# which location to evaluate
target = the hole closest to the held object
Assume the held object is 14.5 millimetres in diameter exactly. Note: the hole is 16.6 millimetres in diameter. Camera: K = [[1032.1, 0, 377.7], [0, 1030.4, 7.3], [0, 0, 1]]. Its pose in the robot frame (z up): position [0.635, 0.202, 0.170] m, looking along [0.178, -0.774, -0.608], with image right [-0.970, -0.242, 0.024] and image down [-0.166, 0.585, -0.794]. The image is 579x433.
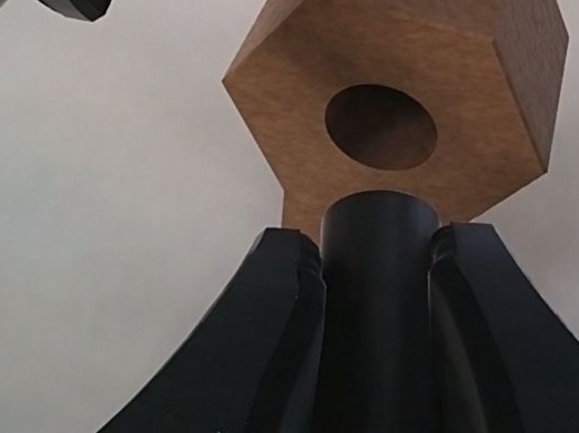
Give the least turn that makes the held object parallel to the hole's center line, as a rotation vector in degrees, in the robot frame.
[7, 0, -13]
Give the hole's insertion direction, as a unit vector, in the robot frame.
[0.00, -1.00, 0.00]
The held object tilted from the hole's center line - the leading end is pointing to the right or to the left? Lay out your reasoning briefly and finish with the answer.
Leading end at (381, 223)
20 mm back along its center line: (379, 381)
If it were straight, that would be at (336, 363)
The difference has a component of 47.1 px to the right
At about 9.38 px/mm, that's 47.1 / 9.38 = 5.0 mm
Its rear end leans asin(5.0 / 20) = 14° that way, so its leading end points to the left
=> left
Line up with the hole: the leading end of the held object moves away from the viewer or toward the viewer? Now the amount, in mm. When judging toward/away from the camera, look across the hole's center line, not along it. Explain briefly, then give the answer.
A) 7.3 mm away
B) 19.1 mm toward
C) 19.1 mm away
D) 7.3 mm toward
Leading end at (381, 223), hole at (380, 128)
Gap along the axis ≈ 22.3 mm
Pushed straight in, it lands at (419, 102)
Its miss has a component of 37.3 px toward the viewer
Scale that way ≈ 5.09 px/mm
Offset = 37.3 / 5.09 = 7.3 mm
=> A
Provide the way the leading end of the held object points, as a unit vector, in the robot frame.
[0.23, -0.96, 0.13]
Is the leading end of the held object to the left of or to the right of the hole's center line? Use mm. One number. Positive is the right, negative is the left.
4.1
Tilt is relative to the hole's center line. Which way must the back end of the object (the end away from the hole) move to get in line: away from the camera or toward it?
Toward it
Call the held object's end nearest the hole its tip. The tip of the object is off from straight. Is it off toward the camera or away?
toward
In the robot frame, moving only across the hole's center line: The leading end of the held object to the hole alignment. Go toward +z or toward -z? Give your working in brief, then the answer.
Move to the right ≈ -4.1 mm, along [-0.98, 0.00, -0.20]
Move away from the viewer ≈ 7.3 mm, along [0.20, 0.00, -0.98]
z: -4.1 × -0.2 + 7.3 × -0.98 = -6.3 mm
=> -z
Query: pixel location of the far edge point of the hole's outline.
(368, 166)
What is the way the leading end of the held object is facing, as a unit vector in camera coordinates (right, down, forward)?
[0.01, -0.70, 0.71]
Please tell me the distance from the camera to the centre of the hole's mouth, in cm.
14.8 cm
